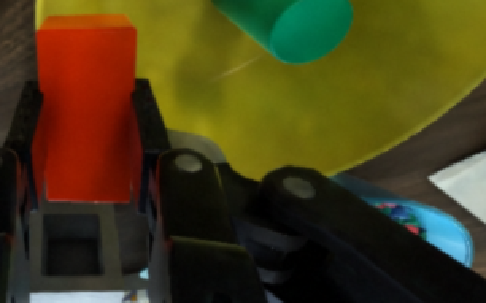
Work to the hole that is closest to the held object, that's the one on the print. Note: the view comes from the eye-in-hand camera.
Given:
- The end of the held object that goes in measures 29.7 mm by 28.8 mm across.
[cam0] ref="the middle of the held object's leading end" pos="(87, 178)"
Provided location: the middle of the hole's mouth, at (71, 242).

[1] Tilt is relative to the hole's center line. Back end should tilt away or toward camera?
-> toward
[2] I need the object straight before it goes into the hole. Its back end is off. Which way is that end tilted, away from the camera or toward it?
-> Away from the camera.
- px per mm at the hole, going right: 2.0
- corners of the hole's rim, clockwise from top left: (42, 214), (98, 213), (104, 275), (40, 276)
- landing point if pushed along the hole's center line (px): (86, 242)
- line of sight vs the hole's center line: 22°
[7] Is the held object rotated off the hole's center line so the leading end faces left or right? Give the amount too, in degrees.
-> 0°
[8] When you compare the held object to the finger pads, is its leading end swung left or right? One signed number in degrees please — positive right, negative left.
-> 0
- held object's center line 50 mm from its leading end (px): (86, 50)
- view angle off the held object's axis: 55°
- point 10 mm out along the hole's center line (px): (71, 234)
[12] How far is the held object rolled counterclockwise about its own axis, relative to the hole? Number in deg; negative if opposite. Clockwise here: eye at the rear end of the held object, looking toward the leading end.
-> -4
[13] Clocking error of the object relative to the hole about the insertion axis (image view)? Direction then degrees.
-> CW 4 deg
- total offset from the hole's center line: 7.6 mm
